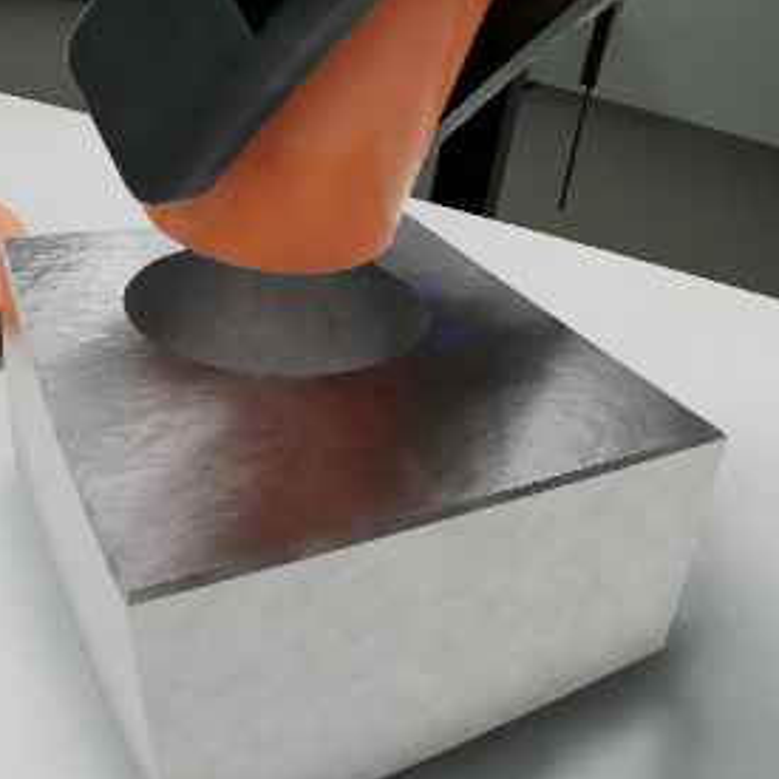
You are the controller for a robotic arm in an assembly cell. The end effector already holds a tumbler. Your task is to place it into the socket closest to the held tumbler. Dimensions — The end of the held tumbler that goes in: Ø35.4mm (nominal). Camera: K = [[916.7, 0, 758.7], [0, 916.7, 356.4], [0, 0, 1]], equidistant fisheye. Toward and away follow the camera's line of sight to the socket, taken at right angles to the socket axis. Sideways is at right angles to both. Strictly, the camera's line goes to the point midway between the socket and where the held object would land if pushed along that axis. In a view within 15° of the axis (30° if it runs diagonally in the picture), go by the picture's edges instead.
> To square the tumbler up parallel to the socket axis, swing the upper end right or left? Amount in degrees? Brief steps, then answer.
Bottom at (266, 215)
10 mm back along its center line: (283, 132)
If it were straight, that would be at (276, 130)
The difference has a component of 6.8 px right
At about 8.66 px/mm, that's 6.8 / 8.66 = 0.8 mm
Its upper end leans asin(0.8 / 10) = 5° that way, so its bottom points left
So: left, 5 degrees
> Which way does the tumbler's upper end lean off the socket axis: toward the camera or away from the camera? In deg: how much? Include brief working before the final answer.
Bottom at (266, 215)
10 mm back along its center line: (283, 132)
If it were straight, that would be at (276, 130)
The difference has a component of 1.4 px toward the camera
At about 2.15 px/mm, that's 1.4 / 2.15 = 0.7 mm
Its upper end leans asin(0.7 / 10) = 4° that way, so its bottom points away from the camera
So: toward, 4 degrees
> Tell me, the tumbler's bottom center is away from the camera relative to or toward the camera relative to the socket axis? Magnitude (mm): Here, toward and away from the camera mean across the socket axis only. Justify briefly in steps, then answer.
Bottom at (266, 215), socket at (277, 299)
Gap along the axis ≈ 9.0 mm
Pushed straight in, it lands at (259, 287)
Its miss has a component of 9.8 px away from the camera
Scale that way ≈ 3.42 px/mm
Offset = 9.8 / 3.42 = 2.9 mm
So: away, 2.9 mm
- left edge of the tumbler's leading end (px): (140, 194)
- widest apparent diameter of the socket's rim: 308 px
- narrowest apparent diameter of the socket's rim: 132 px
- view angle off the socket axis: 66 degrees
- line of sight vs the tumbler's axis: 67 degrees
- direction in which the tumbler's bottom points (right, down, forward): [-0.37, 0.85, 0.37]
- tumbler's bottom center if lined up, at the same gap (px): (284, 225)
